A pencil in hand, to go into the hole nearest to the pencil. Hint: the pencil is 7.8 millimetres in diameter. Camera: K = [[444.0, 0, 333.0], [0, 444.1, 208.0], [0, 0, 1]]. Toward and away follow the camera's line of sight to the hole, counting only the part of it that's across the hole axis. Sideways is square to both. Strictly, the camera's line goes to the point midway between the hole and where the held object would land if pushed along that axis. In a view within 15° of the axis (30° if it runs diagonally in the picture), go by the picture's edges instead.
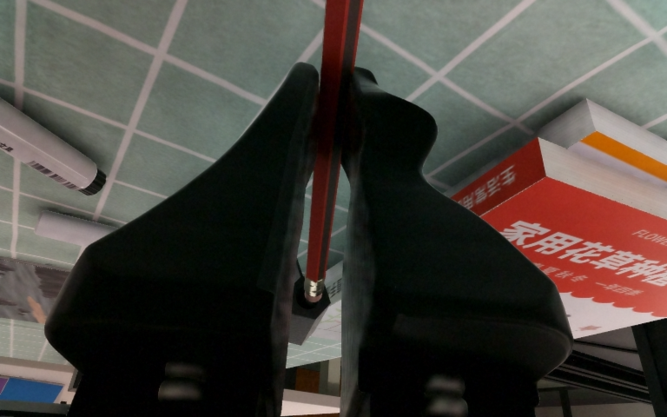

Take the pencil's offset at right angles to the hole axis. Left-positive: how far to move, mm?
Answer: 1.5 mm

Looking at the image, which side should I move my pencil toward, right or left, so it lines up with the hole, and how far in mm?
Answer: Left, 1.5 mm

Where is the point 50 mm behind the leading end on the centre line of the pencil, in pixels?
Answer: (321, 218)

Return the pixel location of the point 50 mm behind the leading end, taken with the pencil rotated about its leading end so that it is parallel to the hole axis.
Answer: (335, 245)

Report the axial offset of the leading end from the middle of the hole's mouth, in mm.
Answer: 2.4 mm

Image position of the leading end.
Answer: (313, 295)

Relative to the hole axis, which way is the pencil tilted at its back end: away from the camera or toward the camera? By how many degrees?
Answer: away, 8°

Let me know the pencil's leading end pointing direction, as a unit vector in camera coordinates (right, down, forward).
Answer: [-0.09, 0.63, 0.77]

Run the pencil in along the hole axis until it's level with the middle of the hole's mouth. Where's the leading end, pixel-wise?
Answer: (312, 297)

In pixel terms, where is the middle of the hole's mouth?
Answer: (308, 297)

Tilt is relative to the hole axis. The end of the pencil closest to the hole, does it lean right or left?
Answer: It leans right.
